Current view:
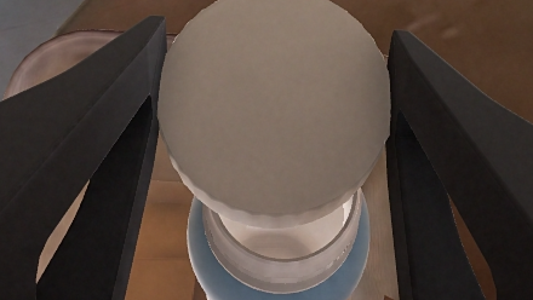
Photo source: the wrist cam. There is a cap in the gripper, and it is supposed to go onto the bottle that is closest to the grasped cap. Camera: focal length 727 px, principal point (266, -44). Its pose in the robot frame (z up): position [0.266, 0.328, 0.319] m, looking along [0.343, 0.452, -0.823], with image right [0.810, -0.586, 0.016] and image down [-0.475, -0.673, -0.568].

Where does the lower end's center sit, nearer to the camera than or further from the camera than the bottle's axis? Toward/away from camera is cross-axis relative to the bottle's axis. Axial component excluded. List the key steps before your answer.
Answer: Lower end at (273, 114), bottle at (283, 184)
Gap along the axis ≈ 34.4 mm
Pushed straight on, it lands at (269, 173)
Its miss has a component of 9.3 px further from the camera
Scale that way ≈ 4.41 px/mm
Offset = 9.3 / 4.41 = 2.1 mm
Answer: Further
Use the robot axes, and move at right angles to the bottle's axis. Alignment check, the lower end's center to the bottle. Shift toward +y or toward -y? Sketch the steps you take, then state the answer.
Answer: Move to the right ≈ 3.4 mm, along [0.75, -0.66, 0.00]
Move further from the camera ≈ -2.1 mm, along [0.66, 0.75, 0.00]
y: 3.4 × -0.66 + -2.1 × 0.75 = -3.8 mm
Answer: -y
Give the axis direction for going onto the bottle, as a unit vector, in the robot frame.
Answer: [0.00, 0.00, -1.00]
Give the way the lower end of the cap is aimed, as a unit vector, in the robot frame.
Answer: [0.06, 0.08, -1.00]
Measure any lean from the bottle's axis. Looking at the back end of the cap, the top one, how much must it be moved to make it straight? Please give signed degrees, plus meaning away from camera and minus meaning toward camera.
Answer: +6°
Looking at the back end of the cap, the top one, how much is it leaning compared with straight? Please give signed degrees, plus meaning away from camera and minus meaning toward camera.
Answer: -6°
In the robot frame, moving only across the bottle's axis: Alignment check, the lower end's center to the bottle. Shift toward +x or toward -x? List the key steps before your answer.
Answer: Move to the right ≈ 3.4 mm, along [0.75, -0.66, 0.00]
Move further from the camera ≈ -2.1 mm, along [0.66, 0.75, 0.00]
x: 3.4 × 0.75 + -2.1 × 0.66 = 1.2 mm
Answer: +x
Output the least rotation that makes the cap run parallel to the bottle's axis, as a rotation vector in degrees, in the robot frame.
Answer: [-5, 3, 0]
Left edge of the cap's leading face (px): (165, 104)
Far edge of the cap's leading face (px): (282, 15)
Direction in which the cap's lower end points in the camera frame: [-0.01, 0.48, 0.88]
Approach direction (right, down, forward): [-0.02, 0.57, 0.82]
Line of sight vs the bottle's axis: 17°
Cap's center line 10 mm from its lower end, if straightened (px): (274, 92)
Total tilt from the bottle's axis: 6°
